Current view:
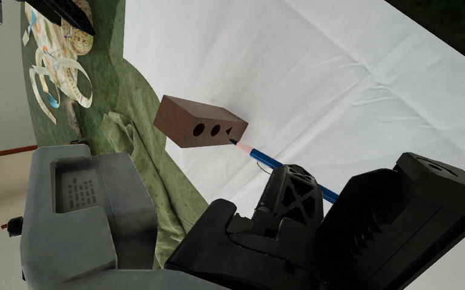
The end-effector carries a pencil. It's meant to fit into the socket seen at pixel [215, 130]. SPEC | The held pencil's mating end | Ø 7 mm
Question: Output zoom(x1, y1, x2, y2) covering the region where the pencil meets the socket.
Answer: zoom(180, 80, 280, 180)
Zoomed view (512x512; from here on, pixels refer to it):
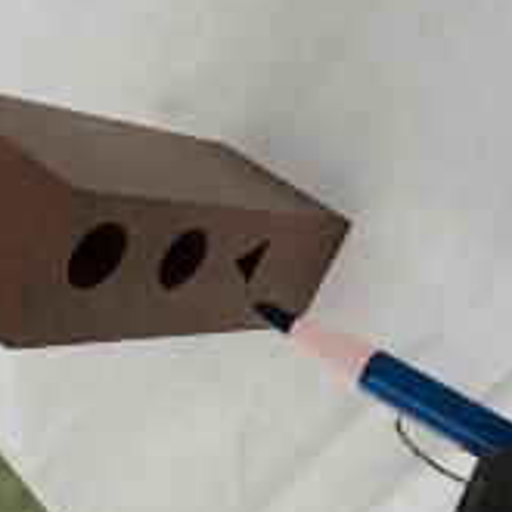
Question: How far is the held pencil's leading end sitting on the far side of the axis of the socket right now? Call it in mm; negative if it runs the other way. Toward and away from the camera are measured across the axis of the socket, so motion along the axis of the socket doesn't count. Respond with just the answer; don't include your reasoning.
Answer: +8.1
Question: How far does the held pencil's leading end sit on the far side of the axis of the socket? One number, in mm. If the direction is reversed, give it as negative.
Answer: +8.1
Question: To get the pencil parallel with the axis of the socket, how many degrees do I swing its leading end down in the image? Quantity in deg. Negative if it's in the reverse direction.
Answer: -5.0
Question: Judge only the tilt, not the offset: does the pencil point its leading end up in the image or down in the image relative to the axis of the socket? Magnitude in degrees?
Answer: down, 5.0°
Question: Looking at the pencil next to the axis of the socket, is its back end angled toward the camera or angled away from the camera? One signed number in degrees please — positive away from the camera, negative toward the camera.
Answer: +1.8
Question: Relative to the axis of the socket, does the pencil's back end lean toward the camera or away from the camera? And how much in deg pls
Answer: away, 1.8°
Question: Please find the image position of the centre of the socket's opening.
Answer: [183, 259]
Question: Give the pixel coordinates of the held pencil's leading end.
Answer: [254, 305]
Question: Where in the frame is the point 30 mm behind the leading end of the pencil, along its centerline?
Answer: [420, 398]
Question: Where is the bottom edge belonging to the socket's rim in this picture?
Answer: [163, 287]
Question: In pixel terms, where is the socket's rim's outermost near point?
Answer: [168, 248]
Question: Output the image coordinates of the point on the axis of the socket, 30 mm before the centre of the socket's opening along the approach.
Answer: [335, 365]
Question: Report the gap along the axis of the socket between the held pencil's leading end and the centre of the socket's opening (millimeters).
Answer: 10.5 mm
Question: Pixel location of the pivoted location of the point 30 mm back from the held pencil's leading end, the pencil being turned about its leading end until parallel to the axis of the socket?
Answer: [409, 412]
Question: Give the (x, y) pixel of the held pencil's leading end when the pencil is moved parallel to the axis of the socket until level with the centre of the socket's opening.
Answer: [206, 271]
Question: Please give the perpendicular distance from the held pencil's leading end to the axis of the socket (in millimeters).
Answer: 8.1 mm
